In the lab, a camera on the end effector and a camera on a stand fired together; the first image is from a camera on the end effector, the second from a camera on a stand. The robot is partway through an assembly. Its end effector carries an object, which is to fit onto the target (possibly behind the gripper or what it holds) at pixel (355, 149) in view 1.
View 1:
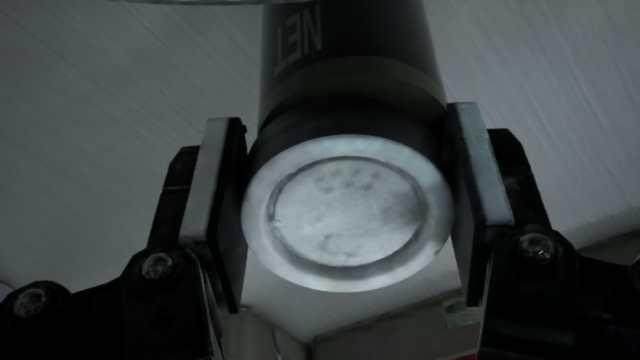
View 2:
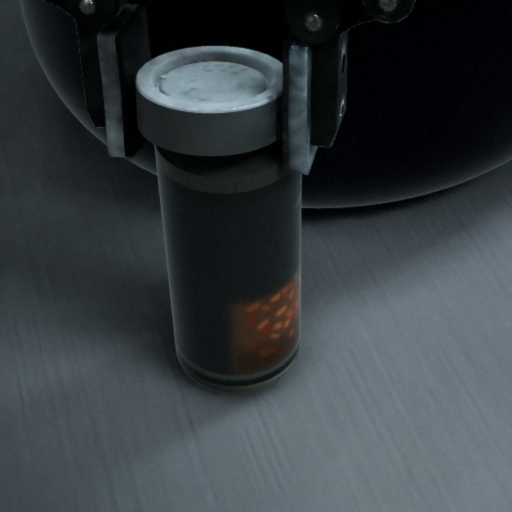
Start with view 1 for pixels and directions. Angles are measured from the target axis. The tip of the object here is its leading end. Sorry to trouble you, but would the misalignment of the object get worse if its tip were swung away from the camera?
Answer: Yes
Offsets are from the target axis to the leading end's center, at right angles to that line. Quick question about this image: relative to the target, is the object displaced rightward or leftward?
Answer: It's displaced leftward.
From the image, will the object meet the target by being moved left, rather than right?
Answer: No
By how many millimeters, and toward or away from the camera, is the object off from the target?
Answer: 3.1 mm away from the camera.
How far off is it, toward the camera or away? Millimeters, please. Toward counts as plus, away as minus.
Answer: -3.1 mm
